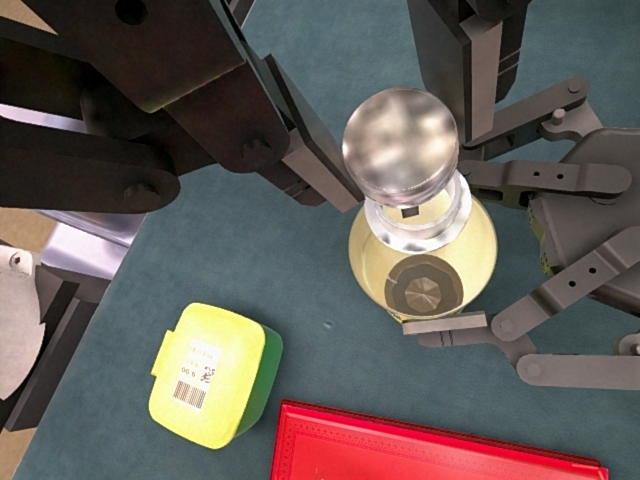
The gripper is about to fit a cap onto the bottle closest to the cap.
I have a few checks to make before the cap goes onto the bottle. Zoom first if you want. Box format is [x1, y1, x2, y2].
[310, 10, 520, 220]
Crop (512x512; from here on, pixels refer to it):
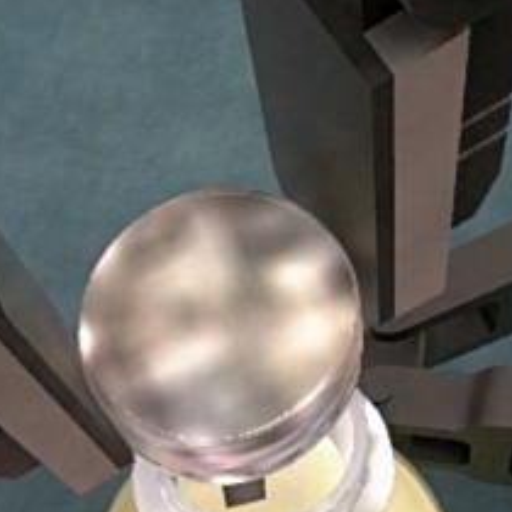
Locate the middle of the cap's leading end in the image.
(224, 357)
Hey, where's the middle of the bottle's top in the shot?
(255, 435)
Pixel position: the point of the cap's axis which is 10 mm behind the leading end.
(214, 325)
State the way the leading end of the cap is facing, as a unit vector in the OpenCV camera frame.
[0.31, 0.11, 0.95]
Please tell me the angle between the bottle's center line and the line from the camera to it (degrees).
23°
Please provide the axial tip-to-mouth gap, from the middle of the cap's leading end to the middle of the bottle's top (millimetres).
10 mm
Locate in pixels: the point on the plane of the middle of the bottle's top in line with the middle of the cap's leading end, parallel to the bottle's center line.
(230, 396)
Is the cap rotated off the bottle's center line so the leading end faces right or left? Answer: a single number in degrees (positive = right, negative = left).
3
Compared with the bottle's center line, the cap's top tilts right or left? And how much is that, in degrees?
Left, 3°
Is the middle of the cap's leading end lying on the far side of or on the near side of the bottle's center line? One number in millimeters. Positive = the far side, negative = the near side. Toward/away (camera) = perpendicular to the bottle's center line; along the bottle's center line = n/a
5
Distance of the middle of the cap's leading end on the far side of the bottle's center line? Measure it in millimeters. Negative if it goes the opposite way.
5
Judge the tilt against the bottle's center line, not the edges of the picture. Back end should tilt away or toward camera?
away
